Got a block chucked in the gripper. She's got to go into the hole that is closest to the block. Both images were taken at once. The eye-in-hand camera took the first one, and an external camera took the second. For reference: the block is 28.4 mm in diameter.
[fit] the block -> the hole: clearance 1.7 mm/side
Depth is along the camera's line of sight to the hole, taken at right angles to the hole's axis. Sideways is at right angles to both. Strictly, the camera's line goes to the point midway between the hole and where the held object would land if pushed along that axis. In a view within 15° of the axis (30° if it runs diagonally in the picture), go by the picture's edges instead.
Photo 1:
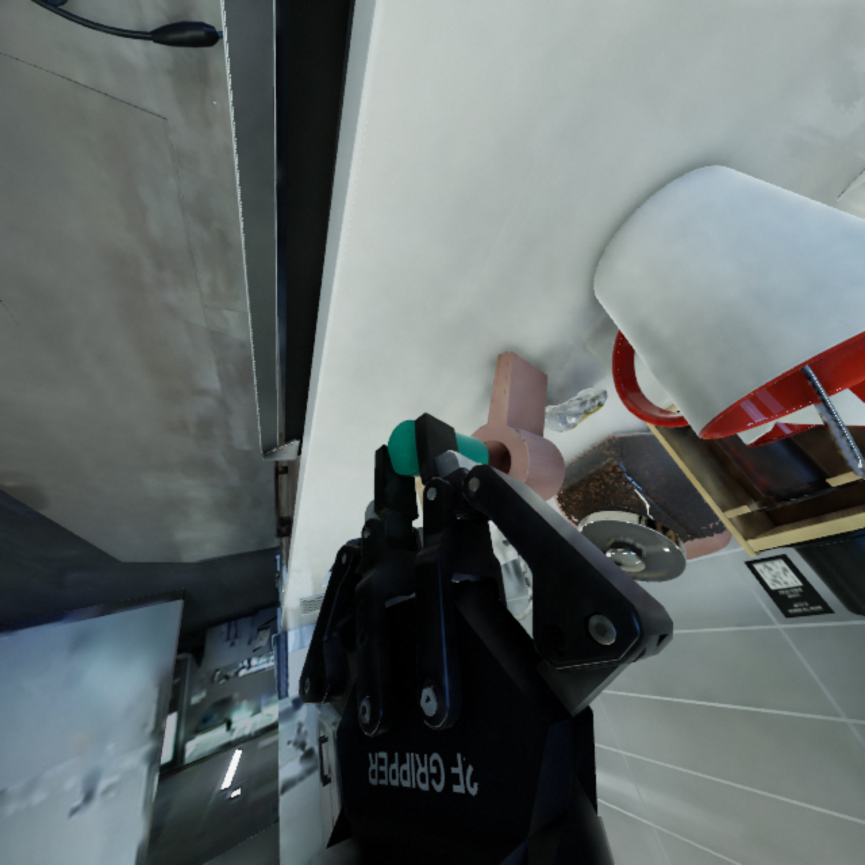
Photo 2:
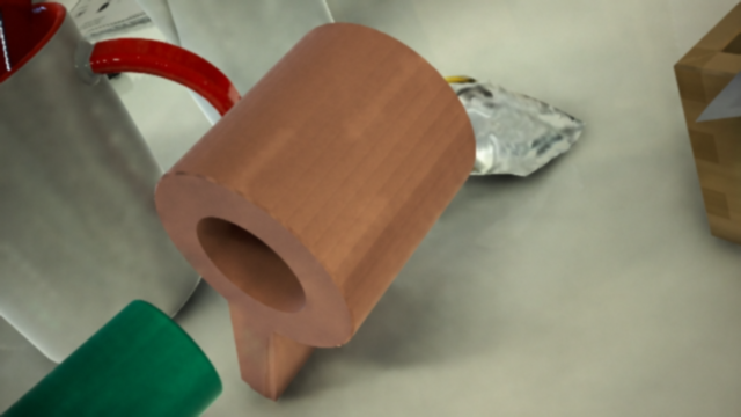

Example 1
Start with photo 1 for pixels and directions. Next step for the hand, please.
Tilt the block's tail end 7° further from the camera, pivoting on its leading end. Then guide it straight in.
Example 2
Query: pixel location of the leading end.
(469, 458)
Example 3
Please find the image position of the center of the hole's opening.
(491, 462)
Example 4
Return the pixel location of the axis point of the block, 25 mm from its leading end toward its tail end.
(447, 454)
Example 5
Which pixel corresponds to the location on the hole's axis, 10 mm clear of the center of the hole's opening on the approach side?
(483, 460)
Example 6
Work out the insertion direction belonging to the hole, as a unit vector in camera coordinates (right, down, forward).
[0.71, 0.17, 0.68]
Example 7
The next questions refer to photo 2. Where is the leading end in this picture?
(179, 346)
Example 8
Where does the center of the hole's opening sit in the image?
(250, 266)
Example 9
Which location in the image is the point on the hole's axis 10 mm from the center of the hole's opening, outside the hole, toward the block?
(223, 297)
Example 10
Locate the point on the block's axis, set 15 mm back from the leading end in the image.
(126, 395)
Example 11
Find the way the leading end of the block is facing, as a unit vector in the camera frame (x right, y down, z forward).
[0.63, -0.61, 0.48]
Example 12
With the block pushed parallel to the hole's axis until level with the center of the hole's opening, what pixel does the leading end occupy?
(249, 264)
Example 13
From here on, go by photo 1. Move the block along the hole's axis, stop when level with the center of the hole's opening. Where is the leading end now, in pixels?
(491, 462)
